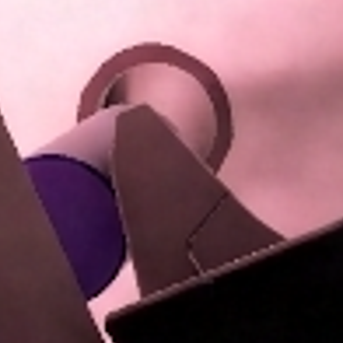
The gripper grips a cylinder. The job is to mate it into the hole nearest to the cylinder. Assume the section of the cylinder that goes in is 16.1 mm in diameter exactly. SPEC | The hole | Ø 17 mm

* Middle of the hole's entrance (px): (154, 124)
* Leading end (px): (129, 165)
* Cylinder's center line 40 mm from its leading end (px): (67, 216)
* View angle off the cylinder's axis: 12 degrees
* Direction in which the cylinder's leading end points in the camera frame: [0.12, 0.00, 0.99]
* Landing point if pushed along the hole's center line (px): (148, 149)
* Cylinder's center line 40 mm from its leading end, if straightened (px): (73, 216)

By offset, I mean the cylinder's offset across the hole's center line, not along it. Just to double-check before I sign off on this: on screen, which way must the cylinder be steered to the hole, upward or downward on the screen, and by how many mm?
Upward, 3.4 mm

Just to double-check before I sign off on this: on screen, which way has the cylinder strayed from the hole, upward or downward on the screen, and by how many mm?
Downward, 3.4 mm

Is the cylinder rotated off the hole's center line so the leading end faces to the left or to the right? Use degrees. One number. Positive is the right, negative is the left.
1
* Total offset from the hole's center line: 3.5 mm
